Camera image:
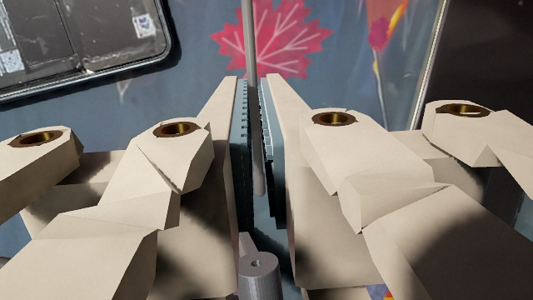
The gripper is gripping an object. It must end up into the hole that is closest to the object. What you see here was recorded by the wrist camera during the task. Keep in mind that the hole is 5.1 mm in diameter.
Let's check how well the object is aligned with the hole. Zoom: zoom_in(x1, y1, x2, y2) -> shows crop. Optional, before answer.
zoom_in(160, 50, 410, 300)
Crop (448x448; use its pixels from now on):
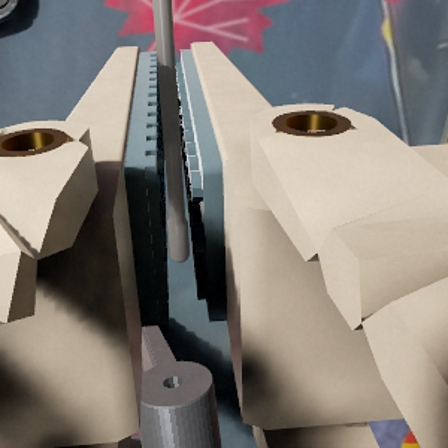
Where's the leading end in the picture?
x=180, y=258
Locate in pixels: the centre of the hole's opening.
x=172, y=382
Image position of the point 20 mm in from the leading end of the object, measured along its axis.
x=174, y=175
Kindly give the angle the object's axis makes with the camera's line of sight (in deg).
55
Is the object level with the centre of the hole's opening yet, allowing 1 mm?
No
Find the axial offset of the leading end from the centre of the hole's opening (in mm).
35
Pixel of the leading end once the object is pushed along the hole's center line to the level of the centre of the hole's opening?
x=199, y=403
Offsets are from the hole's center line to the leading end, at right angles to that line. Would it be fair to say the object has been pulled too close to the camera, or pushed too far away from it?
pulled
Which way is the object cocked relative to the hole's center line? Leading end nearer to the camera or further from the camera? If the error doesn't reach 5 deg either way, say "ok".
Further
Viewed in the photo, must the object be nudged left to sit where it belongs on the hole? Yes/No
Yes
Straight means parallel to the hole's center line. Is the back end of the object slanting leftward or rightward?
It slants rightward.
